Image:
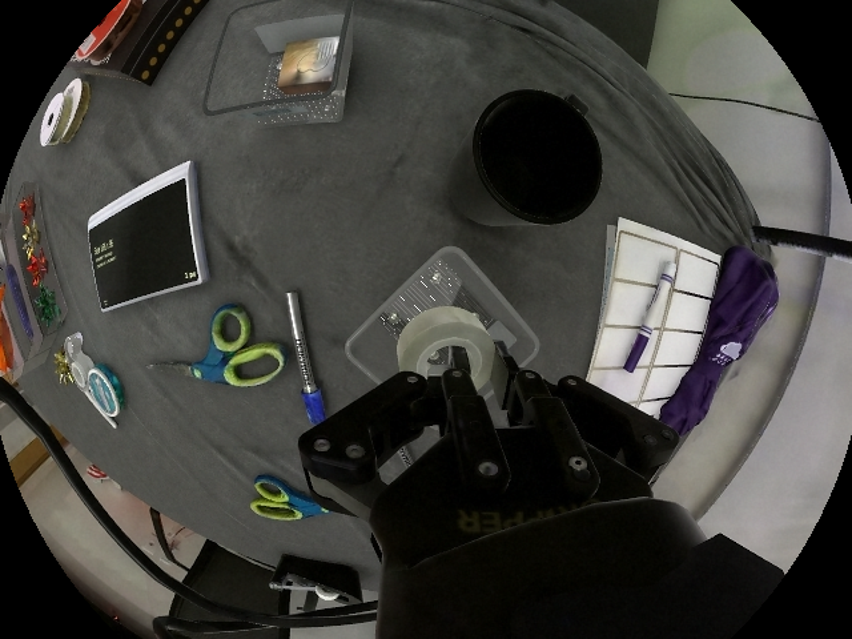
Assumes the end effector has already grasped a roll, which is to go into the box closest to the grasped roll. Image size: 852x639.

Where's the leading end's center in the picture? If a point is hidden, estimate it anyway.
(444, 346)
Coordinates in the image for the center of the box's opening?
(446, 349)
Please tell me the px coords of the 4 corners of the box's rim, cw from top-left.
(344, 350), (451, 245), (540, 347), (442, 431)
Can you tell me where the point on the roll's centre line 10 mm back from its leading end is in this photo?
(448, 356)
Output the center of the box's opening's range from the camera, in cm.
19.9 cm
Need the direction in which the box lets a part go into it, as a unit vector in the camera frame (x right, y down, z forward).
[-0.08, -0.29, 0.95]
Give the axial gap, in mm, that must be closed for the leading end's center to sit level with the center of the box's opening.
19.7 mm
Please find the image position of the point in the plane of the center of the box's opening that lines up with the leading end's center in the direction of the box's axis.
(440, 335)
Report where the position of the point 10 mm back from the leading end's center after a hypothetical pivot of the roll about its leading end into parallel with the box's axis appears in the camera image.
(447, 353)
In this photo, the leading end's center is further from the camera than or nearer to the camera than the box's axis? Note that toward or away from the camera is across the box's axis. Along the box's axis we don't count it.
Nearer
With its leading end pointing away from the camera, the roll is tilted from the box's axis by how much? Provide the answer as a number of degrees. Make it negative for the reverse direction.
-11
